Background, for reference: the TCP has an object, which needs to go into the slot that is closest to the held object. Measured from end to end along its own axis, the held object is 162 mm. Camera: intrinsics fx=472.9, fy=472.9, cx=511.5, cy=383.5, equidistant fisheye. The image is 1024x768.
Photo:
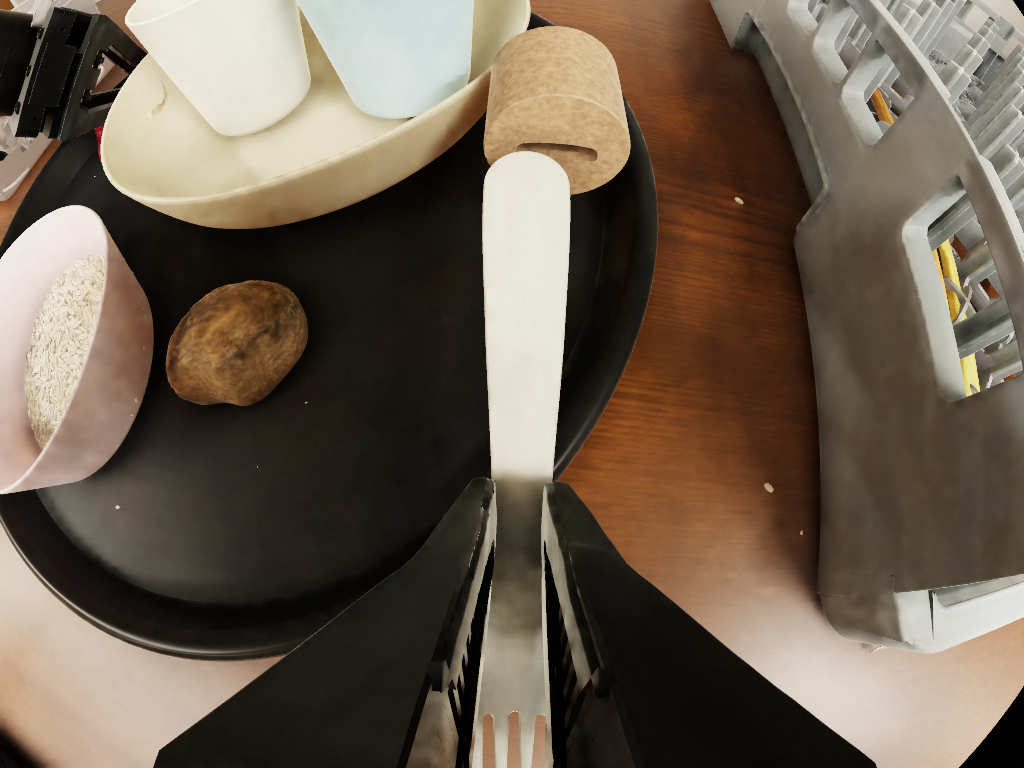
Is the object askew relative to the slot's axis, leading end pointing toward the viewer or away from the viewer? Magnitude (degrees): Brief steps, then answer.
Leading end at (527, 153)
50 mm back along its center line: (524, 327)
If it were straight, that would be at (523, 318)
The difference has a component of 9.6 px away from the viewer
At about 1.86 px/mm, that's 9.6 / 1.86 = 5.2 mm
Its back end leans asin(5.2 / 50) = 6° that way, so its leading end points toward the viewer
Answer: Toward, 6 degrees
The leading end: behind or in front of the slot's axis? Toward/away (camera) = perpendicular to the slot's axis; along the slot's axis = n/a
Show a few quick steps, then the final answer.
Leading end at (527, 153), slot at (557, 151)
Gap along the axis ≈ 6.5 mm
Pushed straight in, it lands at (527, 137)
Its miss has a component of 13.7 px toward the viewer
Scale that way ≈ 2.46 px/mm
Offset = 13.7 / 2.46 = 5.6 mm
Answer: In front
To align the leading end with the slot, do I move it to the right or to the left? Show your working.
Leading end at (527, 153), slot at (557, 151)
Gap along the axis ≈ 6.5 mm
Pushed straight in, it lands at (527, 137)
Its miss has a component of 29.3 px to the left
Scale that way ≈ 3.56 px/mm
Offset = 29.3 / 3.56 = 8.2 mm
Answer: Right
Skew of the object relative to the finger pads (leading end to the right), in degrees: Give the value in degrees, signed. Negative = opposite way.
-1
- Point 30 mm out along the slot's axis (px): (559, 233)
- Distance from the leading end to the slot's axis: 9.9 mm
